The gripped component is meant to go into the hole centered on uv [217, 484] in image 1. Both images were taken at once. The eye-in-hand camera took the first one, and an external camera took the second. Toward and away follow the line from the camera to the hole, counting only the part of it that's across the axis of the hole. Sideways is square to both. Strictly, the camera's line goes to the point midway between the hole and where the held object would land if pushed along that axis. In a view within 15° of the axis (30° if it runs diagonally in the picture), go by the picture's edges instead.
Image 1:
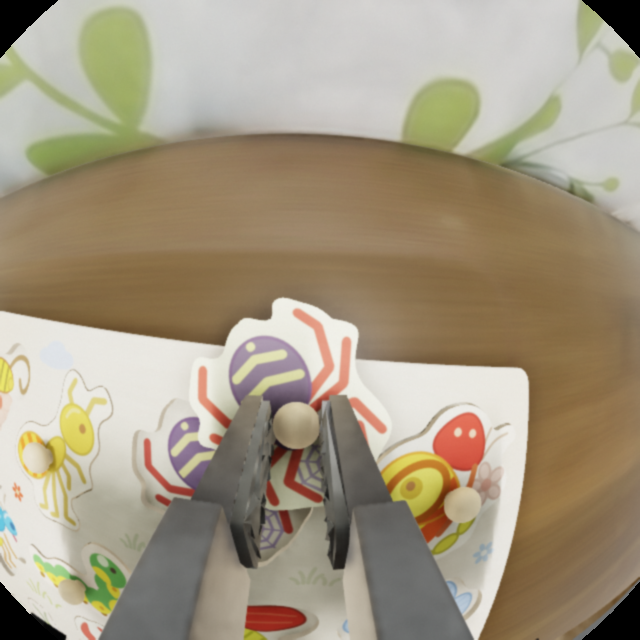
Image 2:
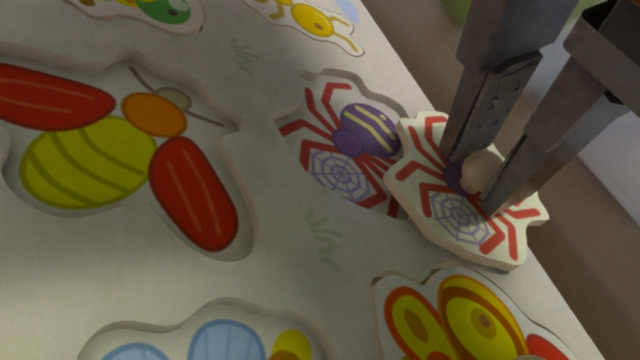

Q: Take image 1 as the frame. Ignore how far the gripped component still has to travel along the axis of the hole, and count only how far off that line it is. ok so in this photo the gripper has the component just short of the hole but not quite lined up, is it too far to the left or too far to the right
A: too far to the right
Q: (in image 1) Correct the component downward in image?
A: Yes
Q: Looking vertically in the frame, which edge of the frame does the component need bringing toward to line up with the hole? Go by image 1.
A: The bottom edge
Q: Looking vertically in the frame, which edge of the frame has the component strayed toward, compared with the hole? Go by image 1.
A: The top edge
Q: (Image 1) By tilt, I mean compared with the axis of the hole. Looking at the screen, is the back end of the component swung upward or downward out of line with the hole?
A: downward
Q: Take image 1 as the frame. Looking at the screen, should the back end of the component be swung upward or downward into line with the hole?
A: upward
